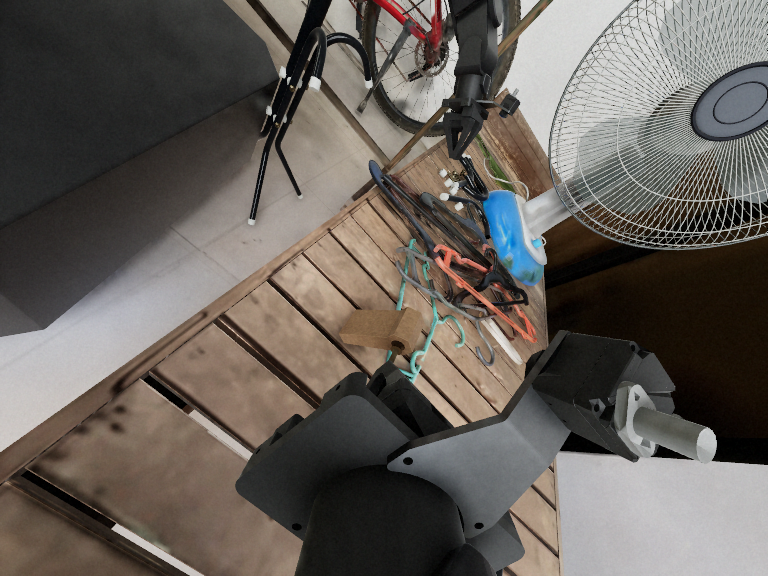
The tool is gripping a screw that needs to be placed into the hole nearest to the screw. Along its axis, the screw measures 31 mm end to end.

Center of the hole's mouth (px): [398, 345]
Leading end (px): [397, 347]
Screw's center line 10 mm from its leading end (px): [393, 356]
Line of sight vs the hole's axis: 56°
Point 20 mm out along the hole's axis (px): [388, 365]
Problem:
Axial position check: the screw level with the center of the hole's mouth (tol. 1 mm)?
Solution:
Yes
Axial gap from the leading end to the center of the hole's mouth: 0.5 mm
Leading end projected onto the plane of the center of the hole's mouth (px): [397, 347]
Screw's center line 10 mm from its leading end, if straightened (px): [392, 357]
